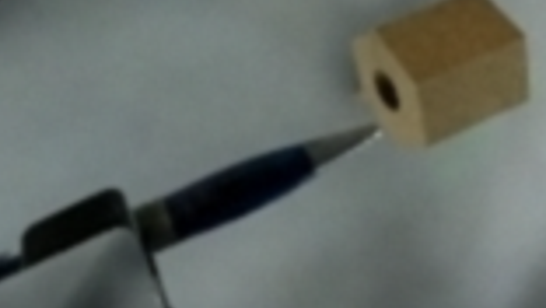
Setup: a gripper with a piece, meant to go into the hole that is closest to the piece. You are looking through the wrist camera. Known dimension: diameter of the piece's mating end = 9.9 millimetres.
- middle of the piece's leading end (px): (377, 129)
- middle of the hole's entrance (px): (386, 90)
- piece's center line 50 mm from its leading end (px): (176, 213)
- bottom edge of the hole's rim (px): (396, 111)
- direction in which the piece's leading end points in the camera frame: [0.92, -0.34, 0.20]
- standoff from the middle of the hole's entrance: 7.1 mm
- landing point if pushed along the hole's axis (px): (403, 117)

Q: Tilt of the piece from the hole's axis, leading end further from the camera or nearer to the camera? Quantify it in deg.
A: further, 2°

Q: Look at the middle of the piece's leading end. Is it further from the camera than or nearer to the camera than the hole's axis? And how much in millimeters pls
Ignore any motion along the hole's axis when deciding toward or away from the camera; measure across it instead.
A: Hard to tell from this view: somewhere between 10.0 mm nearer and 0.0 mm. I'd look again from closer, or from another side.

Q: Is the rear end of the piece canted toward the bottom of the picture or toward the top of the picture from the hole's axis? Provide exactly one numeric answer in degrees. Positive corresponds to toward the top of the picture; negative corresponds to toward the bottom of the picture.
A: 1

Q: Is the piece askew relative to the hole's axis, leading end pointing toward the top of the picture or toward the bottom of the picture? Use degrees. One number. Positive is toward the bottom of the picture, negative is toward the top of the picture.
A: 1
